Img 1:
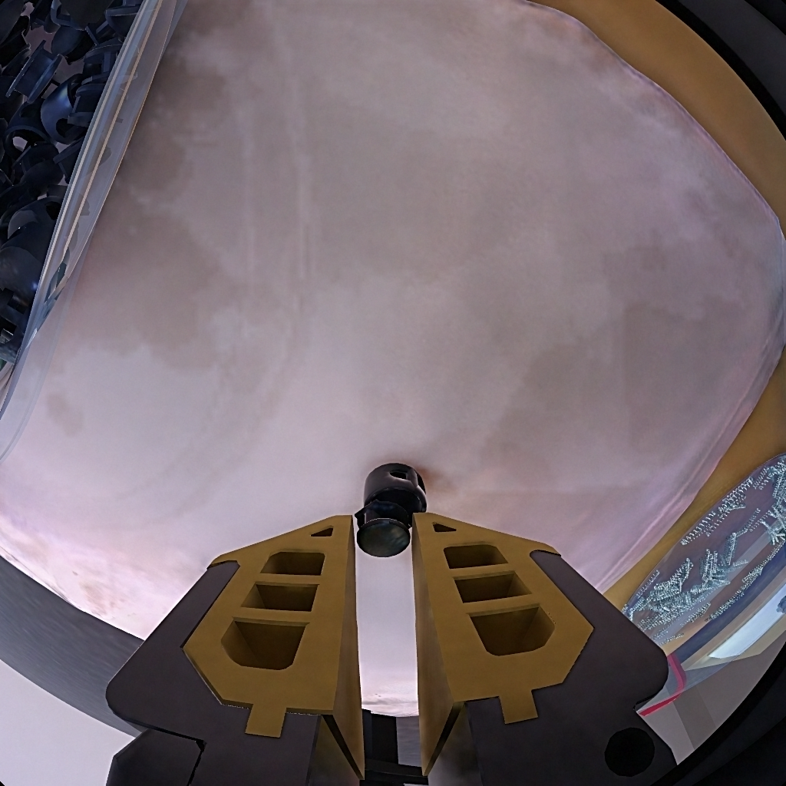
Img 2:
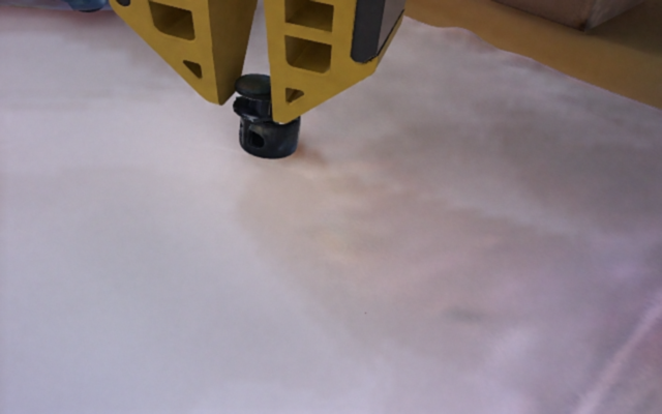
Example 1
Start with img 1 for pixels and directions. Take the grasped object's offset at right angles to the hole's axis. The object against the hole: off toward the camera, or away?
away

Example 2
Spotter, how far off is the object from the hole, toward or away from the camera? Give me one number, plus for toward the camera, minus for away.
-2 mm

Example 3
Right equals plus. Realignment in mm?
3 mm
